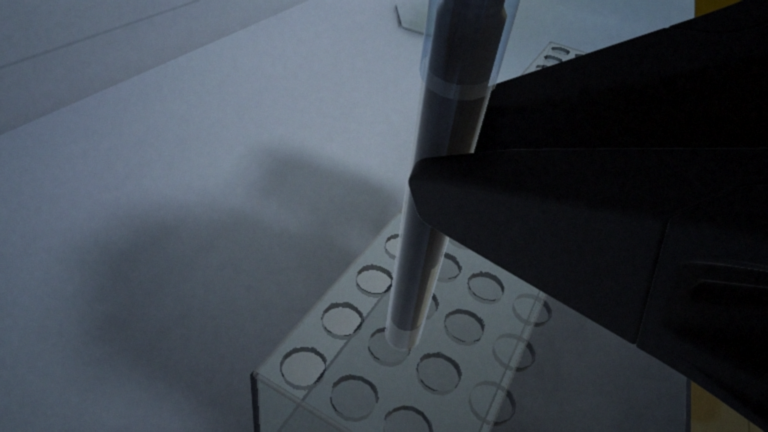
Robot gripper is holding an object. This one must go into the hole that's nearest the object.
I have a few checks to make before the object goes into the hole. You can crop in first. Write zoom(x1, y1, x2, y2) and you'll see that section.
zoom(310, 220, 490, 400)
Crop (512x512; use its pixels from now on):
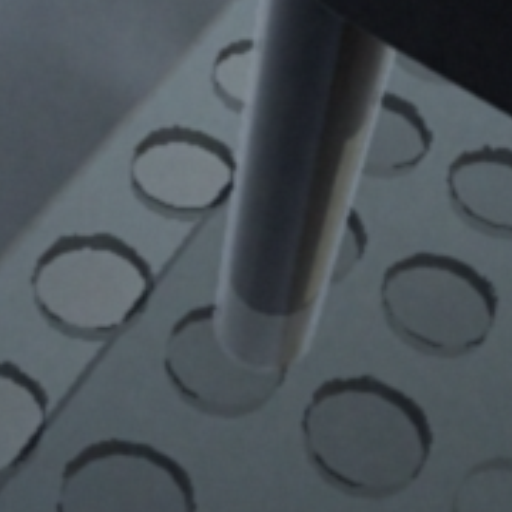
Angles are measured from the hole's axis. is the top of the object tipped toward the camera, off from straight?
yes
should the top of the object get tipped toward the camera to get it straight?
no
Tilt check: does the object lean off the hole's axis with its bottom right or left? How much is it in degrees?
Right, 1°
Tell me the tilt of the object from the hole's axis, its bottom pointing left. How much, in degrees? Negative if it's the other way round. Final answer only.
-1
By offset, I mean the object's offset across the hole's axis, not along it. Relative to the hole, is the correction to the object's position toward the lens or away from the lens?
Away from the lens
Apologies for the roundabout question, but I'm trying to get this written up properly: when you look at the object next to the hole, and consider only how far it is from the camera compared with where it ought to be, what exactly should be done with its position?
Move it farther from the camera
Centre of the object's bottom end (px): (264, 324)
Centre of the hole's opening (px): (225, 353)
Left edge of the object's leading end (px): (214, 312)
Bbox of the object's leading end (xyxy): [214, 278, 314, 373]
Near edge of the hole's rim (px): (213, 404)
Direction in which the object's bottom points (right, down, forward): [-0.05, 0.58, 0.81]
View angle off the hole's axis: 35°
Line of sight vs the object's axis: 23°
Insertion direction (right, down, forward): [-0.12, 0.74, 0.66]
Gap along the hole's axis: 7.8 mm
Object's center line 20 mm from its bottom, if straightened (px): (298, 184)
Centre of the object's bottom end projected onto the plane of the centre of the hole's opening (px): (252, 372)
